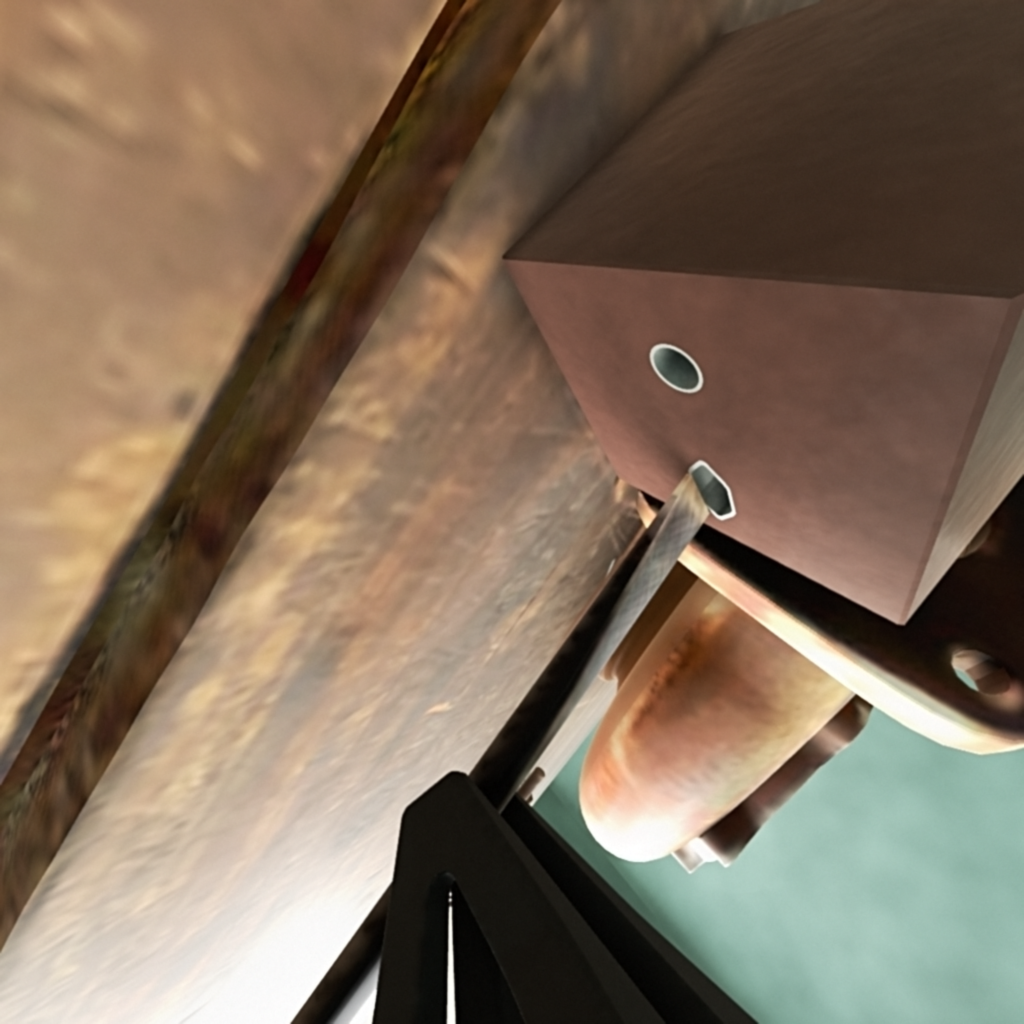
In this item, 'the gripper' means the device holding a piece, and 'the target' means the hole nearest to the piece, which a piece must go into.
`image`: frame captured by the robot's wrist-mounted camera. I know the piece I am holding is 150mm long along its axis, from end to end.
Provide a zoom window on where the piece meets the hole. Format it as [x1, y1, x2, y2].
[480, 370, 830, 720]
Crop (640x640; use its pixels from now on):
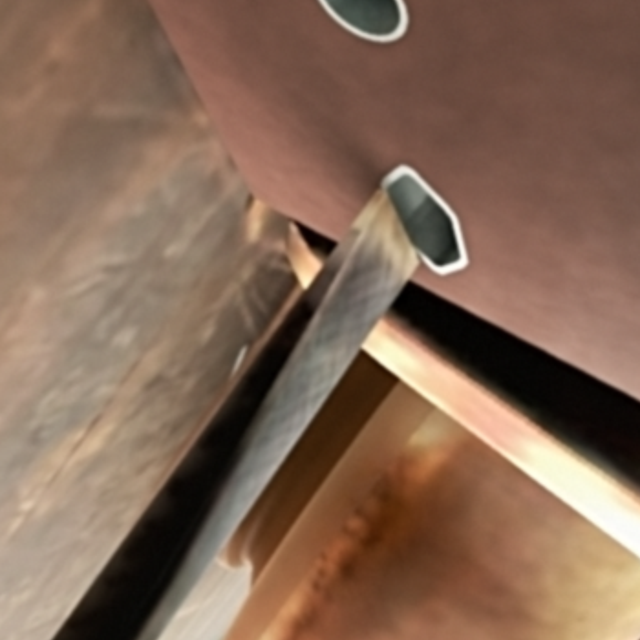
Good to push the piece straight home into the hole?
No. Tilt the piece's tail end 5° left, pivoting on its leading end. Shift the piece 1.7 mm right and 2.9 mm to the near side. Then slide it straight in.
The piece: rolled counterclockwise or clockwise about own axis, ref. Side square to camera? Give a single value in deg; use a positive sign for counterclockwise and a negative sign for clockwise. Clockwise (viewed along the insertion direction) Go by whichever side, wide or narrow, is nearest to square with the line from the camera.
28
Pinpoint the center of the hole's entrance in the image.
(424, 223)
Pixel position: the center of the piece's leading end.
(400, 227)
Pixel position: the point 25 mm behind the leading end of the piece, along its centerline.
(276, 400)
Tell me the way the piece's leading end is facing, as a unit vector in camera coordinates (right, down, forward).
[0.60, -0.79, 0.09]
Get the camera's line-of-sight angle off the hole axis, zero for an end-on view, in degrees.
67
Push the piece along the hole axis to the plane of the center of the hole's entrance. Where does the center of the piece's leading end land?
(404, 222)
